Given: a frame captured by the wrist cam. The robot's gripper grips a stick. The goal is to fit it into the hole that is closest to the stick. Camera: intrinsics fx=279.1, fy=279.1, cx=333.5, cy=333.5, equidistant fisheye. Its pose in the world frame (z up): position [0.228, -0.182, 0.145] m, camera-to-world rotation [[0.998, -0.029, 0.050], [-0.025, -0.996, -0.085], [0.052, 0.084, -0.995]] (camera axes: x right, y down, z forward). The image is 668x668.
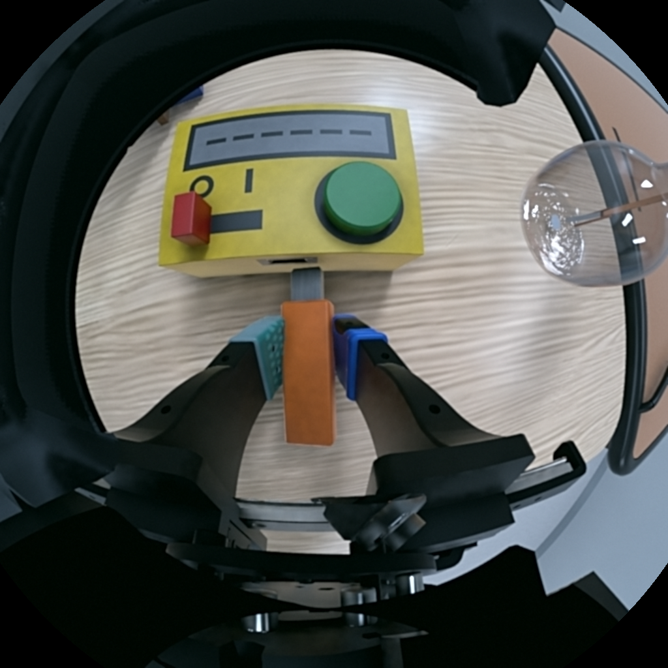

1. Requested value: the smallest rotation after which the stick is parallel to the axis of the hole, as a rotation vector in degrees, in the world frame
[7, 0, 1]
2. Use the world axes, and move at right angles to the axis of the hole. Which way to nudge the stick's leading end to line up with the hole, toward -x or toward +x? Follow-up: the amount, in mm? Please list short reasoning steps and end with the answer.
Move to the right ≈ -7.8 mm, along [1.00, 0.00, -0.07]
Move further from the camera ≈ -1.4 mm, along [-0.07, 0.00, -1.00]
x: -7.8 × 1.0 + -1.4 × -0.07 = -7.7 mm
=> 7.7 mm -x
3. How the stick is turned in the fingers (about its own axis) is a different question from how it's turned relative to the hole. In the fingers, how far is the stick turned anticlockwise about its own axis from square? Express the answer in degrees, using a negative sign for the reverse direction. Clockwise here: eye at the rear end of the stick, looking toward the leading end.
12
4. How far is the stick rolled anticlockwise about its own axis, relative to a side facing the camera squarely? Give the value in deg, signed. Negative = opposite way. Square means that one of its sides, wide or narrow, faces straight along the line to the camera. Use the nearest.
16
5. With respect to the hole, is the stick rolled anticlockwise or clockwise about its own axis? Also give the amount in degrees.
14° anticlockwise
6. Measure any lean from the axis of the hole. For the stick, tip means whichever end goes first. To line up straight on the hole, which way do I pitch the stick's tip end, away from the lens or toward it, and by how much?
Toward the lens, 7°
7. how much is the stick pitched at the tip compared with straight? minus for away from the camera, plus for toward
-7°
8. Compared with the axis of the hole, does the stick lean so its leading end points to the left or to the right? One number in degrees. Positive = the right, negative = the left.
1
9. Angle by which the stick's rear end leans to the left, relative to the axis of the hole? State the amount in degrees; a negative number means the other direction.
1
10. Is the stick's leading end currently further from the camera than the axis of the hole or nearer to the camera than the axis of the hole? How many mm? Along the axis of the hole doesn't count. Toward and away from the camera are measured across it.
Unclear from this view: probably between 6.0 mm nearer and 4.0 mm further. A closer look or another angle would help.
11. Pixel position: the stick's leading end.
[307, 268]
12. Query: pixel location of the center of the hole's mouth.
[288, 261]
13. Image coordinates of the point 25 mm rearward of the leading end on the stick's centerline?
[307, 329]
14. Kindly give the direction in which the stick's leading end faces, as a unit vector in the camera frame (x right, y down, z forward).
[-0.02, -1.00, 0.04]
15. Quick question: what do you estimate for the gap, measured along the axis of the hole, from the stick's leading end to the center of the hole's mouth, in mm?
3.0
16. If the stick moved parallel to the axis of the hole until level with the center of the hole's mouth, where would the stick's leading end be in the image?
[307, 261]
